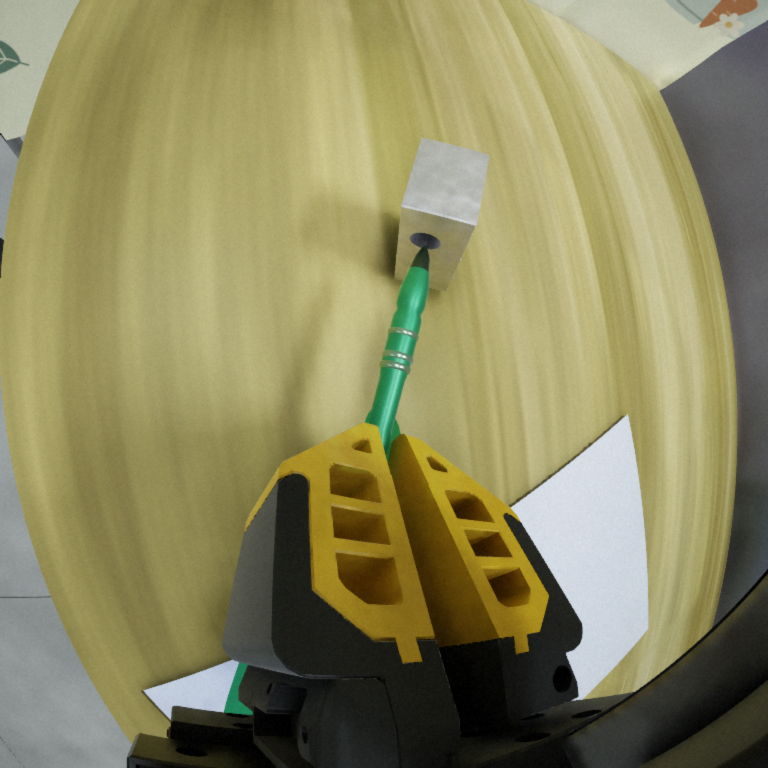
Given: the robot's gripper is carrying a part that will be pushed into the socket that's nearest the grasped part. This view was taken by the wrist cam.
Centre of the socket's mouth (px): (425, 241)
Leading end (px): (424, 247)
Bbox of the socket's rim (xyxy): [409, 232, 440, 249]
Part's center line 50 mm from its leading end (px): (386, 401)
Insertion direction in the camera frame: [0.25, -0.96, 0.13]
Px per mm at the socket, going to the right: 3.0
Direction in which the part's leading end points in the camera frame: [0.24, -0.96, 0.14]

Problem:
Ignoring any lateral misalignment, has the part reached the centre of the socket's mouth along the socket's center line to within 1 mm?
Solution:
No
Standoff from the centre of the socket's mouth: 4.3 mm
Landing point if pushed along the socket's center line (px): (427, 236)

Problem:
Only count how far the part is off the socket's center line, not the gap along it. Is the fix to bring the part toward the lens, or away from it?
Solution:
Away from the lens, 3.8 mm.

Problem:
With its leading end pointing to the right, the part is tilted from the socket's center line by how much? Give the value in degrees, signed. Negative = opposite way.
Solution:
0
